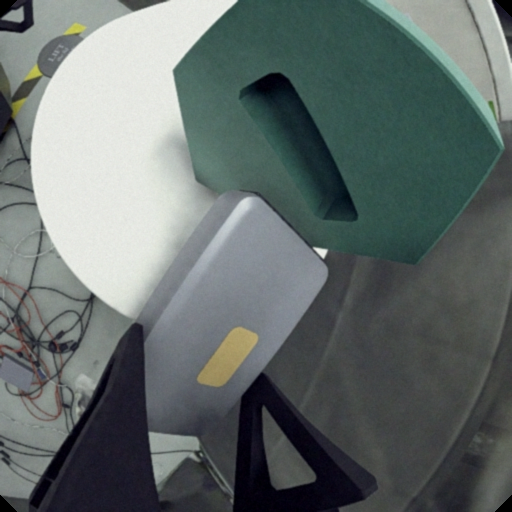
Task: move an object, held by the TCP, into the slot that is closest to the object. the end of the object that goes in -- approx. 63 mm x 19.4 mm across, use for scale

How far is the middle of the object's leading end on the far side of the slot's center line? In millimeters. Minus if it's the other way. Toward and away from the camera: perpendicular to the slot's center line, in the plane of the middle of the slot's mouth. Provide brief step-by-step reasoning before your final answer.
Leading end at (288, 229), slot at (304, 158)
Gap along the axis ≈ 16.4 mm
Pushed straight in, it lands at (306, 203)
Its miss has a component of 35.0 px farther from the camera
Scale that way ≈ 1.46 px/mm
Offset = 35.0 / 1.46 = 24.0 mm
Answer: +24.0

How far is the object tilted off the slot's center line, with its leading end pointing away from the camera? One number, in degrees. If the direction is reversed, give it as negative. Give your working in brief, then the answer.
If it were straight, the object would be seen about 63° from end-on
It's seen about 77° from end-on
Its tail end leans 77 - 63 = 14° farther from the camera, so its leading end points closer to the camera
Answer: -14

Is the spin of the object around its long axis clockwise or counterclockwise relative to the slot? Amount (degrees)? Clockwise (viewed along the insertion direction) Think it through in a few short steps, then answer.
Across its leading end, its midline runs from (247, 188) to (318, 259)
Matched to the slot, that would run from (248, 189) to (317, 259)
So it's rolled about 1° counterclockwise
Answer: counterclockwise, 1°

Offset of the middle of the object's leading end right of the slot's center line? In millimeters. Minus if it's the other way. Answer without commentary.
+11.4

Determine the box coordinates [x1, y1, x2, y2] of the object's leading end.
[238, 187, 329, 264]

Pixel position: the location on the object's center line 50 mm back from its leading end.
(222, 324)

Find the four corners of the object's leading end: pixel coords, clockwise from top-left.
(238, 187), (258, 190), (329, 264), (308, 255)

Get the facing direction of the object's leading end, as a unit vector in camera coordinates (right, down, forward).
[0.57, -0.82, 0.07]
